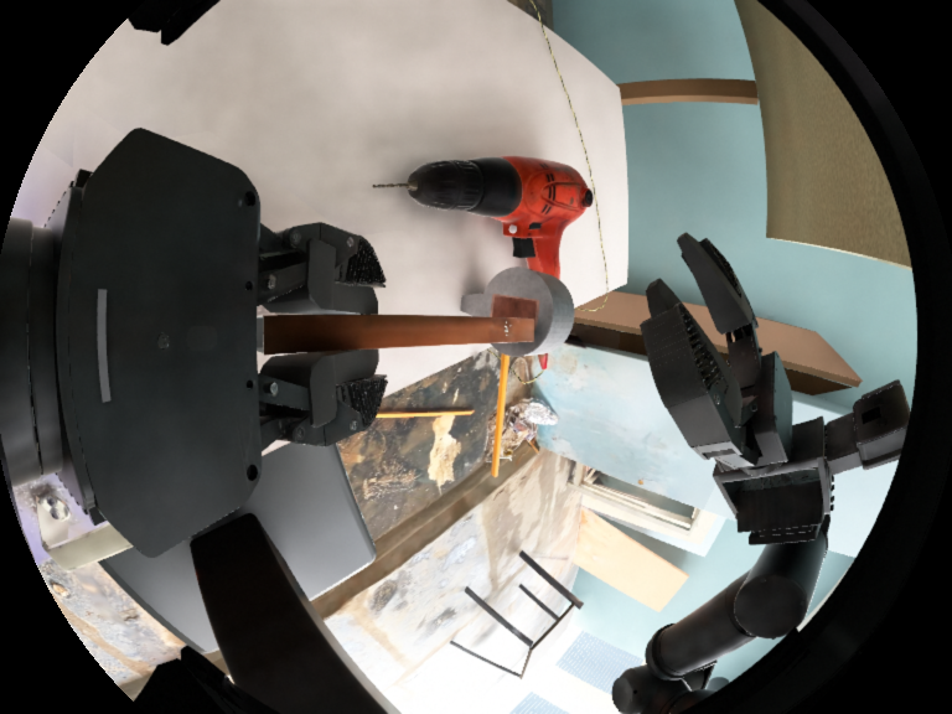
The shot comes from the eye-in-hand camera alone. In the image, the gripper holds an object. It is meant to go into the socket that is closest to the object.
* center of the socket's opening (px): (513, 311)
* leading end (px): (515, 329)
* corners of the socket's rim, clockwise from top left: (494, 295), (537, 301), (533, 329), (491, 320)
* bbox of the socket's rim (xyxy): [491, 295, 537, 329]
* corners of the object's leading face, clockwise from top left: (497, 318), (534, 318), (533, 341), (497, 339)
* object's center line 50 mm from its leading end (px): (470, 329)
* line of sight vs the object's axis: 40°
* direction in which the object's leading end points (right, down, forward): [0.73, -0.06, 0.68]
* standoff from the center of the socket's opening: 6.4 mm
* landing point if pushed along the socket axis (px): (519, 329)
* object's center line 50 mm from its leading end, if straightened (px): (474, 329)

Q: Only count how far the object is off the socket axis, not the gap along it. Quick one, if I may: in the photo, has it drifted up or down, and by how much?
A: Down, 15.1 mm

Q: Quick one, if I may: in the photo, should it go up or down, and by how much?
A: Up, 15.1 mm

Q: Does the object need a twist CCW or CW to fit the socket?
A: It needs an 8° twist CW.

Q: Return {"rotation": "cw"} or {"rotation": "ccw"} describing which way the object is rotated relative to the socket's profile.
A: {"rotation": "ccw"}

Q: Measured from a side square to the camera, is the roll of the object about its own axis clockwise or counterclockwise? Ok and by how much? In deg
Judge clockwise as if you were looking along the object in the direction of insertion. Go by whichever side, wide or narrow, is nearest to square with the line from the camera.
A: clockwise, 2°

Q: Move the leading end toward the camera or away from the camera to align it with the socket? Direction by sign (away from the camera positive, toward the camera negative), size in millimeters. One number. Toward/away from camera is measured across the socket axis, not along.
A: +6.9

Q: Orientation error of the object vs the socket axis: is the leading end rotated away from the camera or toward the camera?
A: toward

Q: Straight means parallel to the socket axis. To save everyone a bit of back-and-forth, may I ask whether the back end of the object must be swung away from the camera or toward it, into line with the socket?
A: Toward
